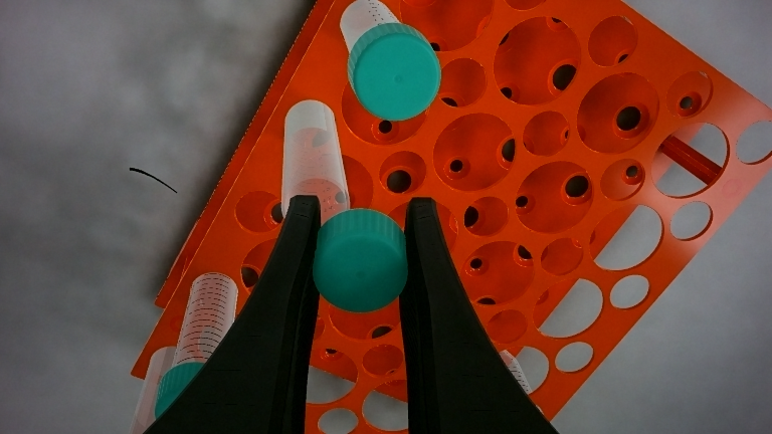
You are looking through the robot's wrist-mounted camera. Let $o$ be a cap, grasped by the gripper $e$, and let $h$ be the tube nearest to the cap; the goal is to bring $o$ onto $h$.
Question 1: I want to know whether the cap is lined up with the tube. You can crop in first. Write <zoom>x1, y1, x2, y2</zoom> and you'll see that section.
<zoom>160, 100, 440, 380</zoom>
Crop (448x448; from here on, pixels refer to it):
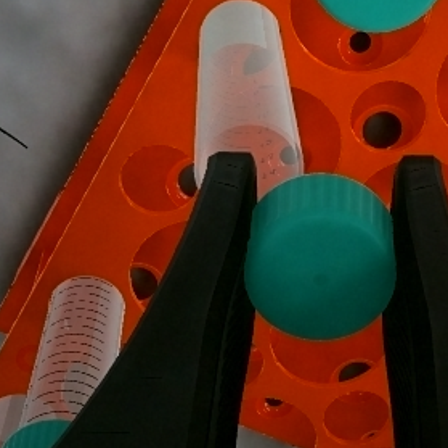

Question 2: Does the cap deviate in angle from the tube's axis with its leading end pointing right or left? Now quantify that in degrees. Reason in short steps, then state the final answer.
Leading end at [320, 240]
10 mm back along its center line: [320, 277]
If it were straight, that would be at [327, 278]
The difference has a component of 7.3 px left
At about 7.57 px/mm, that's 7.3 / 7.57 = 1.0 mm
Its tail end leans asin(1.0 / 10) = 6° that way, so its leading end points right
Answer: 6° right

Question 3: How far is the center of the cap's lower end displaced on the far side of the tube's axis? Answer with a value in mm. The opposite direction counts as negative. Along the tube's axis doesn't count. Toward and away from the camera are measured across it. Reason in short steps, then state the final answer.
Leading end at [320, 240], tube at [249, 170]
Gap along the axis ≈ 18.0 mm
Pushed straight on, it lands at [310, 183]
Its miss has a component of 20.9 px farther from the camera
Scale that way ≈ 5.81 px/mm
Offset = 20.9 / 5.81 = 3.6 mm
Answer: 3.6

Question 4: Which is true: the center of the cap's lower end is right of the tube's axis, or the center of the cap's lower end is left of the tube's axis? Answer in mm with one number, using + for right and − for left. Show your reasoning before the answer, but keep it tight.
Leading end at [320, 240], tube at [249, 170]
Gap along the axis ≈ 18.0 mm
Pushed straight on, it lands at [310, 183]
Its miss has a component of 58.8 px right
Scale that way ≈ 6.48 px/mm
Offset = 58.8 / 6.48 = 9.1 mm
Answer: 9.1

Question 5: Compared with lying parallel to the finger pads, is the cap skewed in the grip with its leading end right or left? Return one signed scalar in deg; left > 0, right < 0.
1
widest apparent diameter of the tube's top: 110 px
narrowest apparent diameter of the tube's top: 97 px
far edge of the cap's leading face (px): [327, 305]
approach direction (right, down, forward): [-0.13, -0.45, 0.88]
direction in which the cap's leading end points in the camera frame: [-0.03, -0.43, 0.90]
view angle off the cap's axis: 29°
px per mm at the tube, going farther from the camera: 5.9
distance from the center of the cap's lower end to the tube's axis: 9.7 mm
